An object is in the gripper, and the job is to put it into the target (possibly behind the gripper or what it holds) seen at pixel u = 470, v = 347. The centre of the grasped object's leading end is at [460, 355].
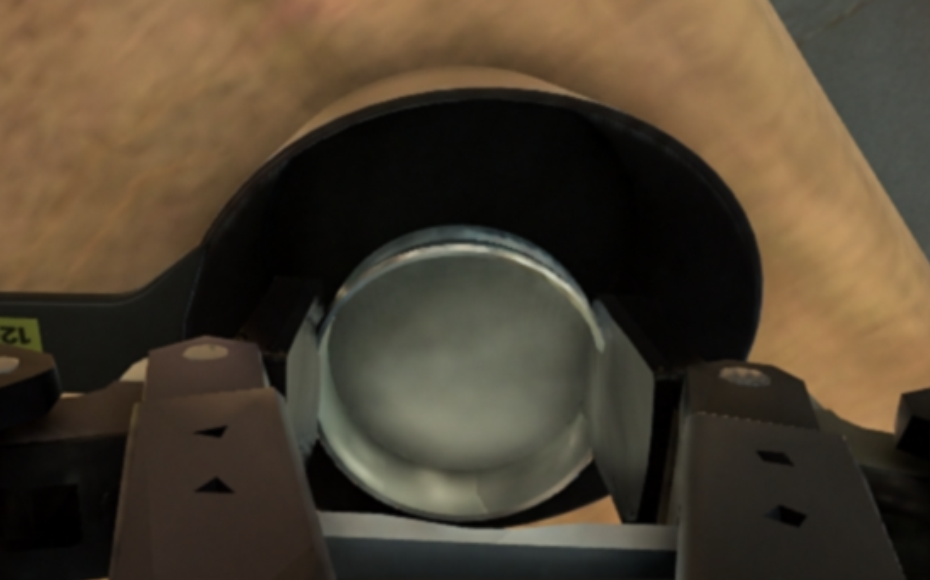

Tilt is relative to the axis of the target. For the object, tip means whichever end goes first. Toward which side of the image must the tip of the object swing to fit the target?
Left
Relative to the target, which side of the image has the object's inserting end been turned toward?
Right
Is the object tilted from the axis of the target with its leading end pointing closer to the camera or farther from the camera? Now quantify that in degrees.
Farther, 9°
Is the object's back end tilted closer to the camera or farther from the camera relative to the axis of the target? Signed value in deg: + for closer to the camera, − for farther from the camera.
9
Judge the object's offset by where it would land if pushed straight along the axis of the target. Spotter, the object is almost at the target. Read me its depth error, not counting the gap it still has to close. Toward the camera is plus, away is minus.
+2 mm
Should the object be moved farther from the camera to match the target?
Yes
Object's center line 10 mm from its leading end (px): [459, 385]
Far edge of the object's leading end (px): [486, 469]
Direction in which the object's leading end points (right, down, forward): [0.06, -0.46, 0.89]
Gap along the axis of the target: 4 mm
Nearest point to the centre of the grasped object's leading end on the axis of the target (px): [474, 362]
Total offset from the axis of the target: 3 mm
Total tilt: 11°
